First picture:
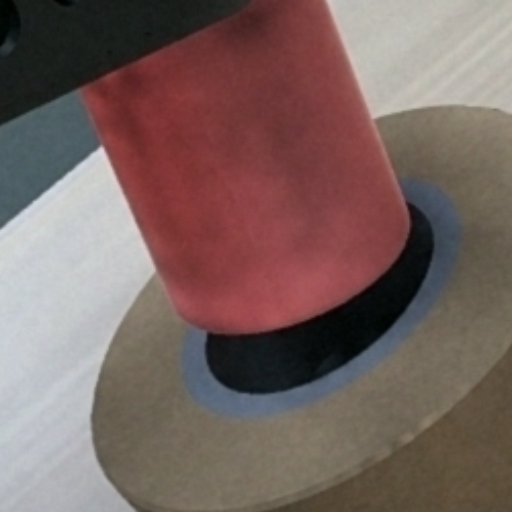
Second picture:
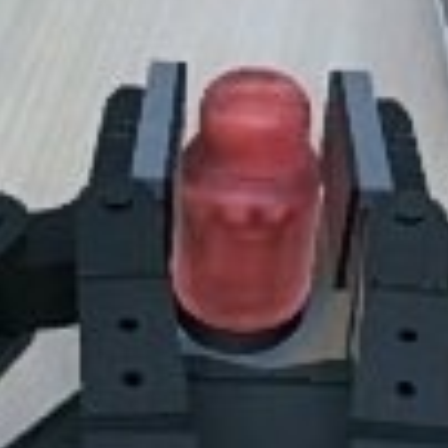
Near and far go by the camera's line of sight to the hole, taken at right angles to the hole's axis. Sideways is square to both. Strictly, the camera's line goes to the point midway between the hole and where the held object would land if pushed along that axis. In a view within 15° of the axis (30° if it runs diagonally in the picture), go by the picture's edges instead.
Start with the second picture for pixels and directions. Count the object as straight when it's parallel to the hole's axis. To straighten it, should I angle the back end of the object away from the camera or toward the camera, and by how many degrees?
Toward the camera, 14 degrees
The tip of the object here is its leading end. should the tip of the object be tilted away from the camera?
yes
